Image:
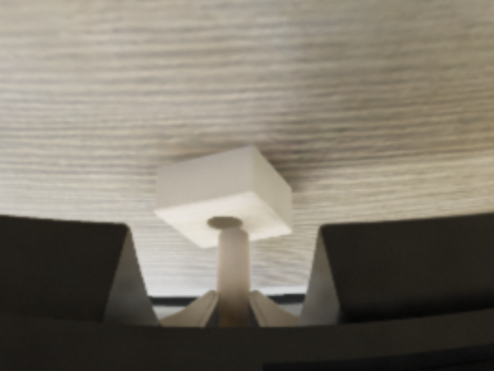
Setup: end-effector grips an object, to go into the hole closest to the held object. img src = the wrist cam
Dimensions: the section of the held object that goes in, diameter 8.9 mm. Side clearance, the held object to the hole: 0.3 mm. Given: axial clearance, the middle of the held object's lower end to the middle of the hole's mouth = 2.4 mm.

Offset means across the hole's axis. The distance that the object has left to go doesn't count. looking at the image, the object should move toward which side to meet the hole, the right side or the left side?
the left side
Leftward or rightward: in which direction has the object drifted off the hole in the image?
Rightward
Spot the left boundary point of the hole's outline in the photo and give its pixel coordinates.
[207, 223]
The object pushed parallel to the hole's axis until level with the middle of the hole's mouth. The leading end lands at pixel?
[233, 229]
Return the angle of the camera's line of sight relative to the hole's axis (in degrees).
66°
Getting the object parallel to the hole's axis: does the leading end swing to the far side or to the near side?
Near side
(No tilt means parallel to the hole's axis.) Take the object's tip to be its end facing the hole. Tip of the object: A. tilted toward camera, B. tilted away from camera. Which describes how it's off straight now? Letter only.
B
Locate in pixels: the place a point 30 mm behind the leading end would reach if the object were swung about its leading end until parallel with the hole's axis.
[232, 338]
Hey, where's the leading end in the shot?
[233, 236]
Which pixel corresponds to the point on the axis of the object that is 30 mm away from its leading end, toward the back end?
[232, 321]
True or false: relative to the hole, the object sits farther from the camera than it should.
True
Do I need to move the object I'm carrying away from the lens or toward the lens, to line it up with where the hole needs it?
I need to move it toward the lens.
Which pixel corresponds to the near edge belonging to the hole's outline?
[224, 216]
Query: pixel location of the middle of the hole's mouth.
[224, 224]
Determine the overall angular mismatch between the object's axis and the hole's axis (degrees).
21°
